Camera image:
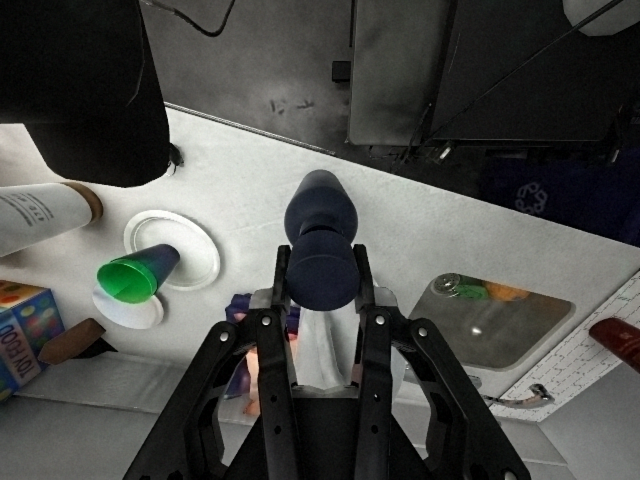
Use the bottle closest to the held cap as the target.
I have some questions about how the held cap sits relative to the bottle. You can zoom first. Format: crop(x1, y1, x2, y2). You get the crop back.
crop(270, 200, 380, 310)
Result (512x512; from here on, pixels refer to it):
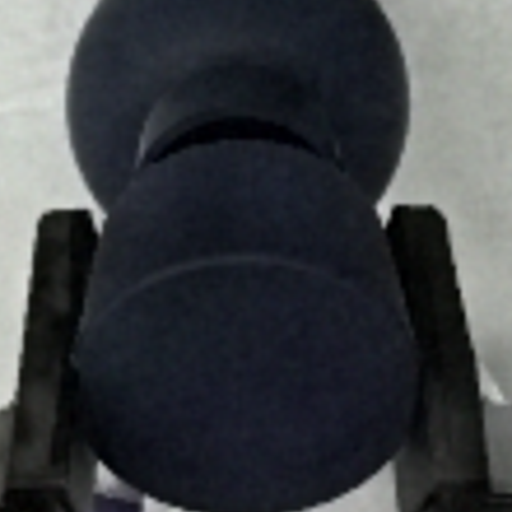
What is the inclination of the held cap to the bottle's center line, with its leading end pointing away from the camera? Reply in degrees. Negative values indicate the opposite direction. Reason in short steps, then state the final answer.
If it were straight, the held cap would be seen about 30° from end-on
It's seen about 35° from end-on
Its back end leans 35 - 30 = 5° away from the camera, so its leading end points toward the camera
So: -5
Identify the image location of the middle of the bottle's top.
[239, 210]
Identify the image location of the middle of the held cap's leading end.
[242, 265]
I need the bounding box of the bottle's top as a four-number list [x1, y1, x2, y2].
[127, 104, 352, 306]
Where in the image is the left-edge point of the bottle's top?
[127, 212]
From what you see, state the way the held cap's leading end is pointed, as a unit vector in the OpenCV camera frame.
[0.00, -0.50, 0.87]
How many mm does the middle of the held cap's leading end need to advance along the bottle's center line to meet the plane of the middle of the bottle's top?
17.9 mm
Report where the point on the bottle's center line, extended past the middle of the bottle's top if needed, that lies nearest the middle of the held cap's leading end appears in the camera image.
[240, 264]
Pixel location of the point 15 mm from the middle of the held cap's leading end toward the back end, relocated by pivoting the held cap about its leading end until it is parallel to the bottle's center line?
[244, 322]
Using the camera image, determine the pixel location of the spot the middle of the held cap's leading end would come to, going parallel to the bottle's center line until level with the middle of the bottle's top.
[241, 211]
